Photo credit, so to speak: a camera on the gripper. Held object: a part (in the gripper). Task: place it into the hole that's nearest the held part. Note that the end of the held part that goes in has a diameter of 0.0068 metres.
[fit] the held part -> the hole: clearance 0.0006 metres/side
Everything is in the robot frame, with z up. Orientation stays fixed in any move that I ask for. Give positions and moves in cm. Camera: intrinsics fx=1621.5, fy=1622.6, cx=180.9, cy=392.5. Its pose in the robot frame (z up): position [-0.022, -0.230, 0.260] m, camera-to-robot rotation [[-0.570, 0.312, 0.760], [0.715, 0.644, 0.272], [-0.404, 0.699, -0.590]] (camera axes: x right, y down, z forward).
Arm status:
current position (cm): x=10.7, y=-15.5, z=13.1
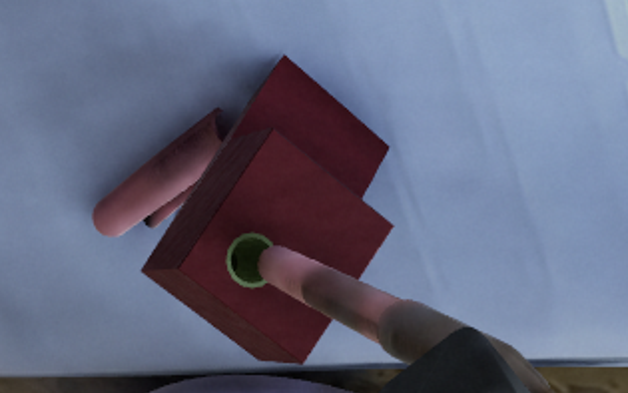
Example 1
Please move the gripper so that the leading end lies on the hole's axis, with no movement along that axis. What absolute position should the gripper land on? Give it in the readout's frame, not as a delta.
x=10.8, y=-15.8, z=13.2
